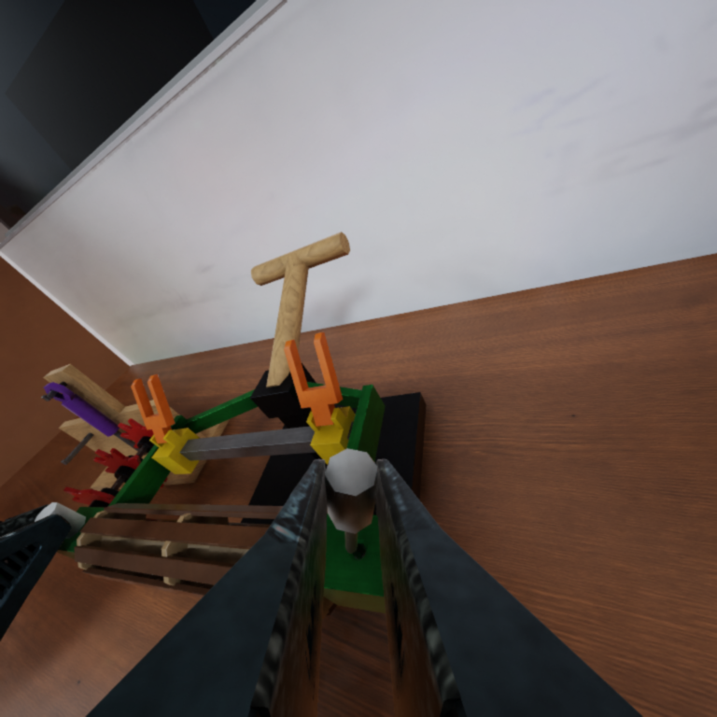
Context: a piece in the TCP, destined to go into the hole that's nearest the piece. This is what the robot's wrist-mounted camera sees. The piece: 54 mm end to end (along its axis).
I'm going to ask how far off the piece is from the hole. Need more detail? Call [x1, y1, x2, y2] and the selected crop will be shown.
[270, 490, 390, 610]
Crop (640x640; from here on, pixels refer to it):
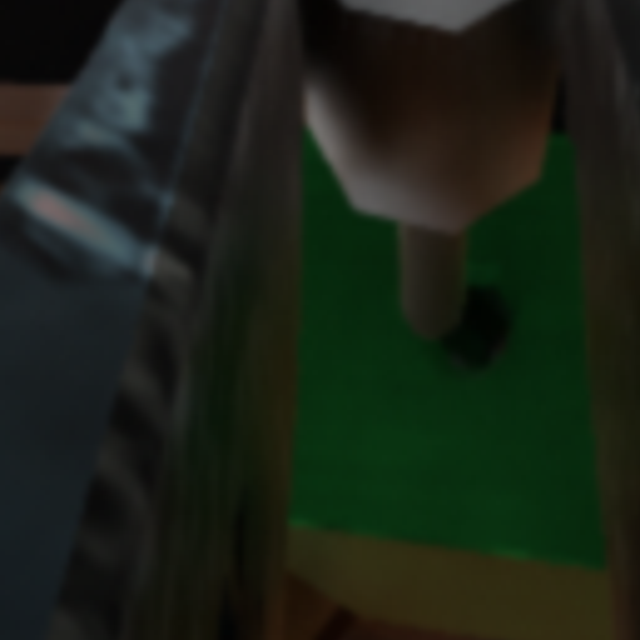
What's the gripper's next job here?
Swing the piece's back end 16° toward the bottom of the picture and 19° away from the viewer, pivoting on its leading end. Shift the piece 2.0 mm toward the top of the picture and 2.0 mm away from the viewer. Then push it straight in.
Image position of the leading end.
(433, 327)
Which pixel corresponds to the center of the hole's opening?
(469, 320)
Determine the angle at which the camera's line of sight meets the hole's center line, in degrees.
32
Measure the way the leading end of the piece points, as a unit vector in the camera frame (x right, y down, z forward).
[-0.01, 0.78, 0.62]
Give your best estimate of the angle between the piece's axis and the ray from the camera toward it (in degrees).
21
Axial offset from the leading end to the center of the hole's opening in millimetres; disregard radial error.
6.6 mm
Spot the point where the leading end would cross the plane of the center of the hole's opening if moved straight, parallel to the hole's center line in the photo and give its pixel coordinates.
(471, 362)
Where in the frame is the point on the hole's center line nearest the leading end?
(432, 285)
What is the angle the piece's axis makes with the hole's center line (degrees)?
25
